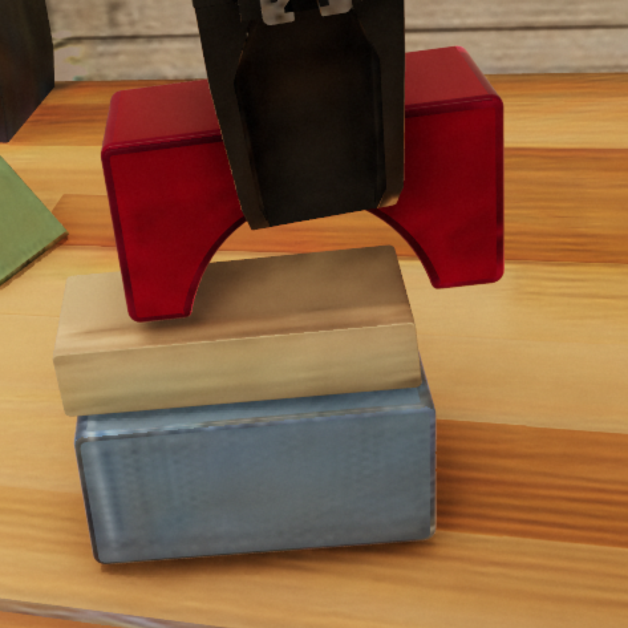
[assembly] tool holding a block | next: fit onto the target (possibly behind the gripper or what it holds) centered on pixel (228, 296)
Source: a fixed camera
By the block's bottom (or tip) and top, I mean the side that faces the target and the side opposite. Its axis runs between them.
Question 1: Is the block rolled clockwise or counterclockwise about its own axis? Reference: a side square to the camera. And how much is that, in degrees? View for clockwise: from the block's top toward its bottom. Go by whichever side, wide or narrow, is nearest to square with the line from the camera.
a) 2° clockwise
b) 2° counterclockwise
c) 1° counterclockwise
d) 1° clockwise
b
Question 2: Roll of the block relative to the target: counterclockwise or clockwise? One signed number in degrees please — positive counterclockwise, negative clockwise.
1
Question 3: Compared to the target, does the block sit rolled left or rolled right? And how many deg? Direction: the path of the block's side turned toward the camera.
right, 1°
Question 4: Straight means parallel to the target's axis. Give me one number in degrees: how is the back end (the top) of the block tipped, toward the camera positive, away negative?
-6°
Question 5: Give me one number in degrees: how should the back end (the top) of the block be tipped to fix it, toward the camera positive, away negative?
+6°
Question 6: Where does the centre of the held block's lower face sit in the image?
[307, 267]
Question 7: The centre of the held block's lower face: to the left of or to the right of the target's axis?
right
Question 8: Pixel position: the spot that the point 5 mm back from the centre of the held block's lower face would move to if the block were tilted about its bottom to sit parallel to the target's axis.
[305, 242]
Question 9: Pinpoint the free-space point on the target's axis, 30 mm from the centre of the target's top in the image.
[210, 136]
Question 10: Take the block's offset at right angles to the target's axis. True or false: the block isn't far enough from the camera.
False
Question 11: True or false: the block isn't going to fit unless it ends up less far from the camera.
True
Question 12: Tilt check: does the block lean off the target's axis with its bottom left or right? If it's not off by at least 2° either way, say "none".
none
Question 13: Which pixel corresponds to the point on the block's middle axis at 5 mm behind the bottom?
[304, 241]
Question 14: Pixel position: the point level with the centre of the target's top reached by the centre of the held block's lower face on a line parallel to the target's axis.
[307, 276]
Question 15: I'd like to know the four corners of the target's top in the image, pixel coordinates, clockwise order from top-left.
[64, 273], [395, 241], [417, 323], [49, 356]
